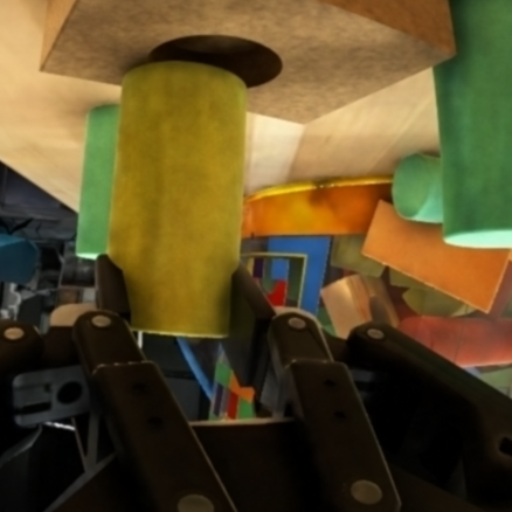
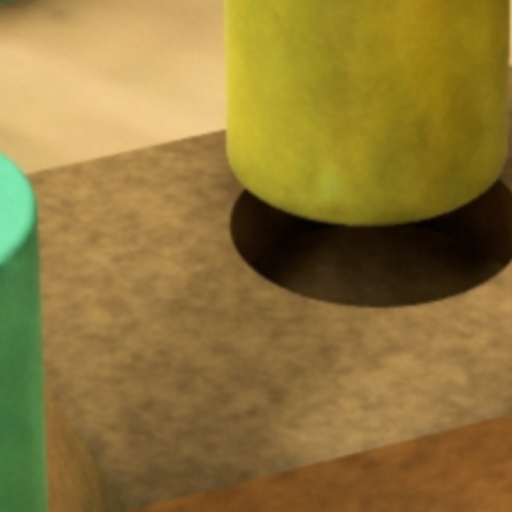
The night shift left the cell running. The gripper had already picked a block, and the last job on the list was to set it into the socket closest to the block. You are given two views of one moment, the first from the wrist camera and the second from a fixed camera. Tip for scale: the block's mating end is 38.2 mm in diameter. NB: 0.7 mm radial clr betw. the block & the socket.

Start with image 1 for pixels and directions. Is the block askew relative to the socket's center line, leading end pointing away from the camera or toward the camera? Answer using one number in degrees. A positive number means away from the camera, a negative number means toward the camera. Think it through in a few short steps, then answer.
If it were straight, the block would be seen about 68° from end-on
It's seen about 69° from end-on
Its rear end leans 69 - 68 = 1° away from the camera, so its leading end points toward the camera
Answer: -1
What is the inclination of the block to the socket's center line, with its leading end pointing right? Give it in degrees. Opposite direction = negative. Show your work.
Leading end at (184, 84)
50 mm back along its center line: (173, 248)
If it were straight, that would be at (176, 248)
The difference has a component of 3.3 px left
At about 3.47 px/mm, that's 3.3 / 3.47 = 1.0 mm
Its rear end leans asin(1.0 / 50) = 1° that way, so its leading end points right
Answer: 1
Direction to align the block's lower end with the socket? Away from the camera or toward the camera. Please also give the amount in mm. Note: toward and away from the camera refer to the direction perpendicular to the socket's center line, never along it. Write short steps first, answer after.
Image 1: leading end at (184, 84), socket at (214, 65)
Image 2: leading end at (367, 155), socket at (377, 223)
Let g be the gap along the axis, d the offset away from image 1's camera, and s the offset to the right in image 1
s ≈ -8.8 mm
In image 1 it looks 6.1 mm out along the axis: 0.91 g + 0.41 d + 0.01 s = 6.1
In image 2 it looks -1.5 mm across the axis (right is positive): -0.75 d - 0.66 s = -1.5
Solving: g = 2.4 mm, d = 9.7 mm
Answer: 9.7 mm toward
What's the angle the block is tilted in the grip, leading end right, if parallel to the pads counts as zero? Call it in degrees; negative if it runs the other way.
4
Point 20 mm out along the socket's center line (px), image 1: (213, 130)
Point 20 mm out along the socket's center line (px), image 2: (379, 97)
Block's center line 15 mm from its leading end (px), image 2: (367, 59)
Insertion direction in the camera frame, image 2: [-0.01, 0.83, 0.55]
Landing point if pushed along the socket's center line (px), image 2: (367, 169)
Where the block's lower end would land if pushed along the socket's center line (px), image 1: (185, 77)
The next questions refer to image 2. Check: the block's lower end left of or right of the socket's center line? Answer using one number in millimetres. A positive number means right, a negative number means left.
-1.5
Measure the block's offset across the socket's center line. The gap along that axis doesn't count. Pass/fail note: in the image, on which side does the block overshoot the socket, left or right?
Left
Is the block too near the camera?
No
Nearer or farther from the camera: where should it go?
nearer
